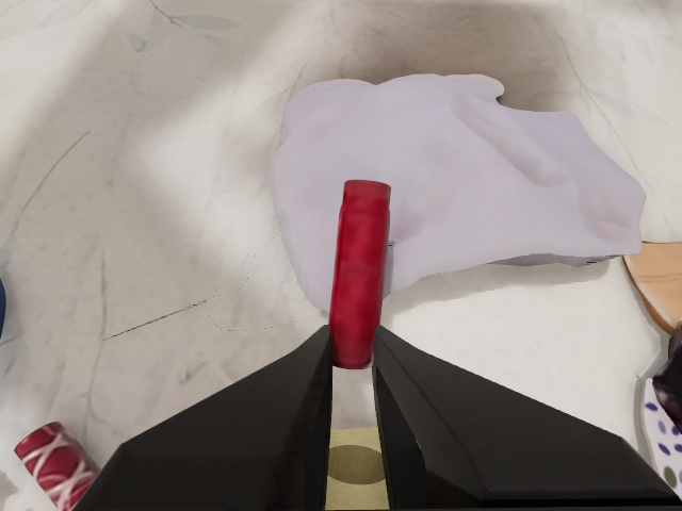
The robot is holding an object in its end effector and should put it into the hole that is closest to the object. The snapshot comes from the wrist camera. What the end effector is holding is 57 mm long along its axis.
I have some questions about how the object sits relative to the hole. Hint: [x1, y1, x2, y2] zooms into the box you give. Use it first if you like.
[160, 121, 550, 511]
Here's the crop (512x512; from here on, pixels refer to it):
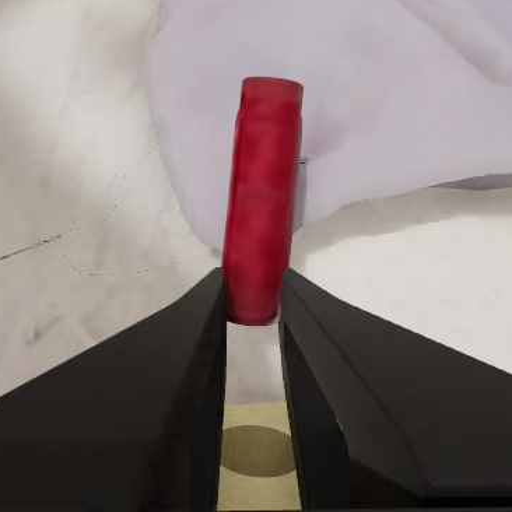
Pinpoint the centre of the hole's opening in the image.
(257, 448)
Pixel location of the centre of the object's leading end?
(249, 316)
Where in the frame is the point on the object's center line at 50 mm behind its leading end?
(270, 112)
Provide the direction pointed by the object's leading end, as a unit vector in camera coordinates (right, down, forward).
[-0.10, 1.00, 0.02]
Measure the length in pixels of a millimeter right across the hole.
4.3
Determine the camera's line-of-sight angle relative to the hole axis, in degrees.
59.6°
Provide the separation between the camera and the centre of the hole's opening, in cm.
11.8 cm
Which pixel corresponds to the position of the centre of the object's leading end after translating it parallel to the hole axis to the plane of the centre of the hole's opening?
(237, 441)
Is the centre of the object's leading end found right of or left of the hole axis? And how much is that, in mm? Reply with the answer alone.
Left, 4.9 mm
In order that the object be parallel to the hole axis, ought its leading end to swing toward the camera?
Yes
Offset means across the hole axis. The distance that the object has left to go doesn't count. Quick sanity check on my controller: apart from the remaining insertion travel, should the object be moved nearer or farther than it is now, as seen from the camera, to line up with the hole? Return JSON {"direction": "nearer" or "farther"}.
{"direction": "nearer"}
